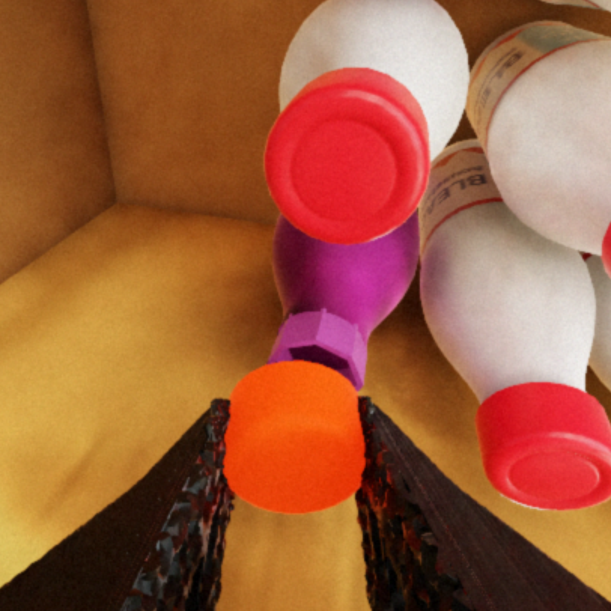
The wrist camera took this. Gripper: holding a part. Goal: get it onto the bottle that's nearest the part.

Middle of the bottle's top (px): x=313, y=376
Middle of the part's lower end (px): x=294, y=412
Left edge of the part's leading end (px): x=227, y=403
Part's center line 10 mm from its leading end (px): x=294, y=449
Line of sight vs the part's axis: 47.2°
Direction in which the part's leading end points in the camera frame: [0.00, -0.49, 0.87]
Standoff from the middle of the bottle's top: 13 mm
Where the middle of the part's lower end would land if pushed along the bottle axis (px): x=305, y=370
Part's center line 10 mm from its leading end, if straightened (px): x=284, y=451
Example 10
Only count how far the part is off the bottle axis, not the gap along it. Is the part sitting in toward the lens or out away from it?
in
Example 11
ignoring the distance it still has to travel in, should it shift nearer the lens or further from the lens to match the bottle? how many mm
further from the lens, 1 mm
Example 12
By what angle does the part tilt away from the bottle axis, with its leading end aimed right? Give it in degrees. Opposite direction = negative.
-11.6
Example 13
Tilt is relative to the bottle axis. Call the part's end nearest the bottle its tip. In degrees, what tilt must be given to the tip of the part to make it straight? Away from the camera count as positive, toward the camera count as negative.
-6.6°
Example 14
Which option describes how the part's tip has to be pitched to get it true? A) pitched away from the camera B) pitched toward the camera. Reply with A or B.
B
